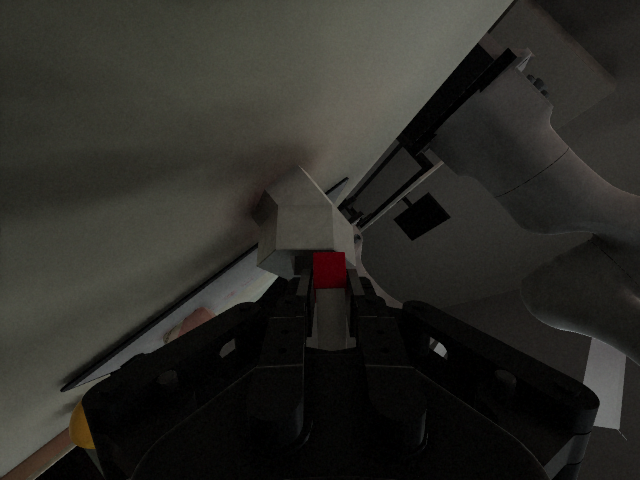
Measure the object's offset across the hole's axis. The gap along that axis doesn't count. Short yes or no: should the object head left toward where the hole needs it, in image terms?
Yes

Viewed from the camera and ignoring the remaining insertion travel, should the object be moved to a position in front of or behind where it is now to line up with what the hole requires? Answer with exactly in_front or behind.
behind

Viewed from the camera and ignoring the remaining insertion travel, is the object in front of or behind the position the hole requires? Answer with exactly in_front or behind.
in_front

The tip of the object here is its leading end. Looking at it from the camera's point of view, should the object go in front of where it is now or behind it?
behind
